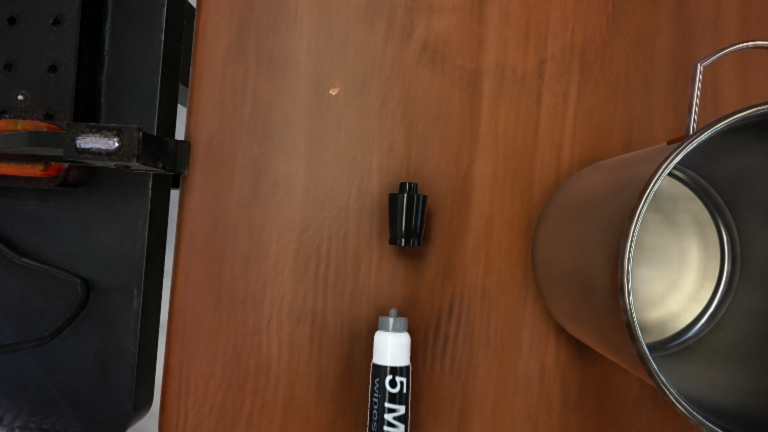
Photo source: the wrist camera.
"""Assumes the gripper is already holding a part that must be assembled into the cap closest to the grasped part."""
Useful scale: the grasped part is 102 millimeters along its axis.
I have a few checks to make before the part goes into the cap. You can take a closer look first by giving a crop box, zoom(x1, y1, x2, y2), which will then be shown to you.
zoom(280, 222, 490, 432)
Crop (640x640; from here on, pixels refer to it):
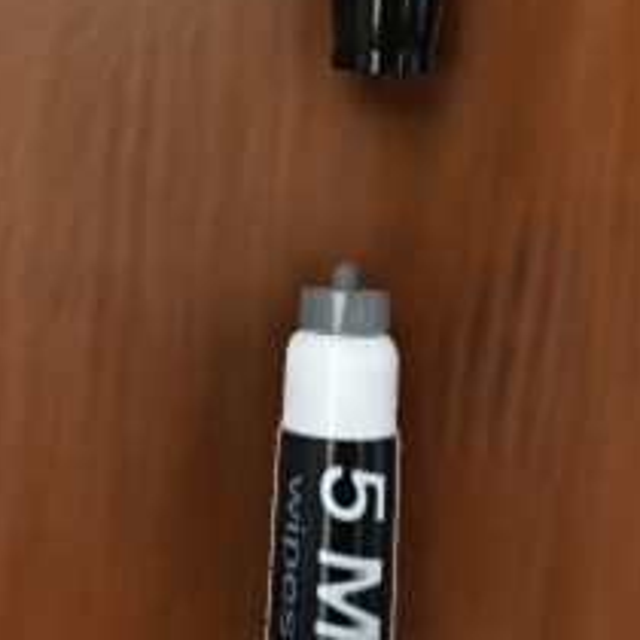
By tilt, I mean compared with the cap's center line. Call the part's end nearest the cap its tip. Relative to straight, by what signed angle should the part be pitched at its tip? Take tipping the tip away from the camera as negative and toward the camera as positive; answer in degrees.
+13°
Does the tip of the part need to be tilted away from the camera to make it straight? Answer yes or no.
no
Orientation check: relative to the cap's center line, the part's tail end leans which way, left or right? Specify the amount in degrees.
Right, 1°
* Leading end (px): (346, 263)
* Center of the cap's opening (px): (380, 70)
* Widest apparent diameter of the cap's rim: 92 px
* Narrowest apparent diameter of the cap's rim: 7 px
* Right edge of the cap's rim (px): (427, 74)
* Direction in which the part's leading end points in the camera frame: [0.05, -0.97, 0.24]
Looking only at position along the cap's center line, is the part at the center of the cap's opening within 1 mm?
No
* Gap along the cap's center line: 29 mm
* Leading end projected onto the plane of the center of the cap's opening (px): (359, 69)
